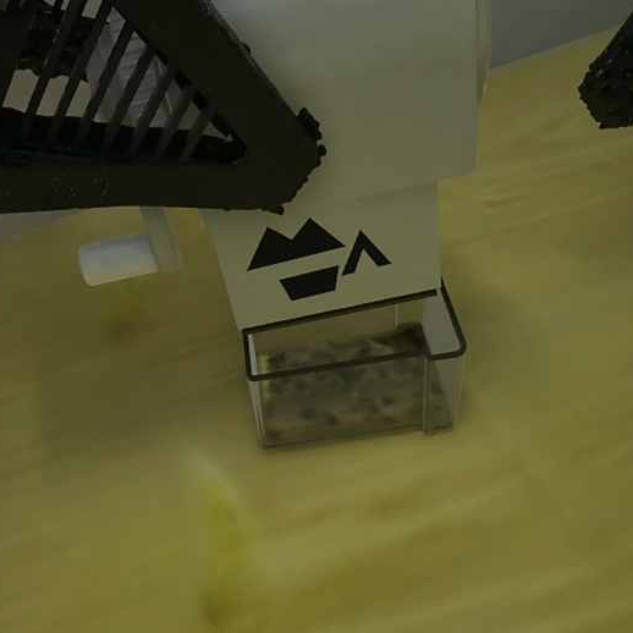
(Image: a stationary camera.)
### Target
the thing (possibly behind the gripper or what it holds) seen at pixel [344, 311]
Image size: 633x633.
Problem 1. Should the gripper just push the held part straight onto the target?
No. Tilt the held part's back end 3 degrees right, pivoting on its leading end. Shift the held part 3 mm right and 3 mm to the near side. Then slide it straight on.
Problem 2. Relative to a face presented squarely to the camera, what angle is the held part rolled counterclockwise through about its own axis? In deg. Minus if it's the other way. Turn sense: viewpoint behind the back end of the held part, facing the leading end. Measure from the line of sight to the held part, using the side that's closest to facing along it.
2
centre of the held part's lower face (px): (326, 258)
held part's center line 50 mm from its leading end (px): (295, 63)
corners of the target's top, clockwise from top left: (236, 278), (430, 243), (472, 351), (246, 388)
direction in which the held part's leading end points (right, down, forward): [0.21, 0.64, 0.73]
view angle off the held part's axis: 55 degrees
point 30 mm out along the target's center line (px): (336, 214)
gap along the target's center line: 16 mm
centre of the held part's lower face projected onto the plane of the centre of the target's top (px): (331, 306)
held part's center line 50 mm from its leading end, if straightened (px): (306, 61)
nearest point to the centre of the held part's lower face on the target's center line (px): (340, 263)
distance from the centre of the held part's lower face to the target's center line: 5 mm
